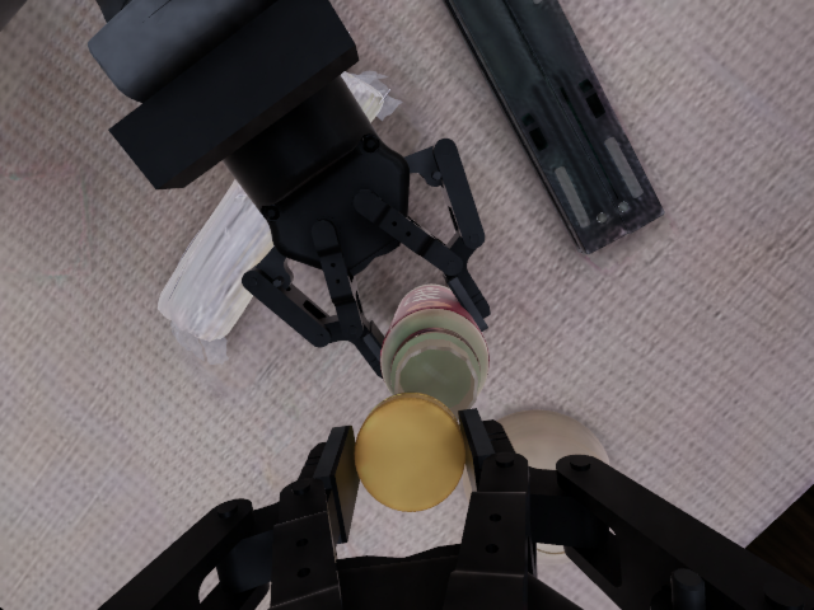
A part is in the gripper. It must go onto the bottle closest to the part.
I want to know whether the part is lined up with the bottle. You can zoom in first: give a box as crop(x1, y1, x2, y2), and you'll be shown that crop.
crop(260, 290, 530, 560)
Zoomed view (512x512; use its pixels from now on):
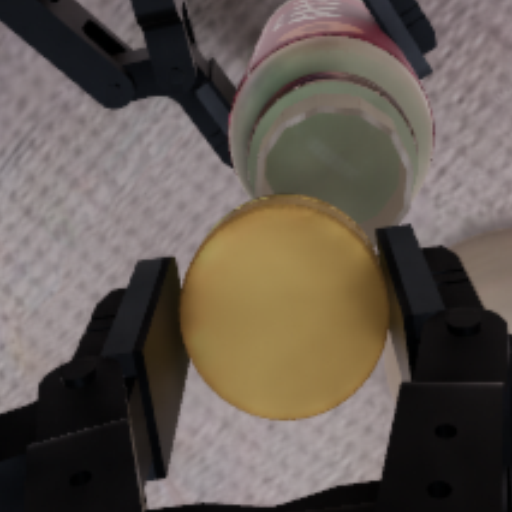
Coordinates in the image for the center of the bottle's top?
(334, 184)
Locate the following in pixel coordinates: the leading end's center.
(286, 292)
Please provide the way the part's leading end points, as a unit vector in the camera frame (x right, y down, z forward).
[0.04, 0.10, 0.99]
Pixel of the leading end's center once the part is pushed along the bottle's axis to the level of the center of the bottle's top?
(288, 269)
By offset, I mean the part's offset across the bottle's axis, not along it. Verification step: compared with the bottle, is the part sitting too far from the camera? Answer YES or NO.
YES
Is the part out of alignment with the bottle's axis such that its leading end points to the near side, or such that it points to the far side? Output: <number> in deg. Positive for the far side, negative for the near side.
14
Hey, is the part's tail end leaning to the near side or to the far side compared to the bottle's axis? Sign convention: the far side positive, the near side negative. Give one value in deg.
-14
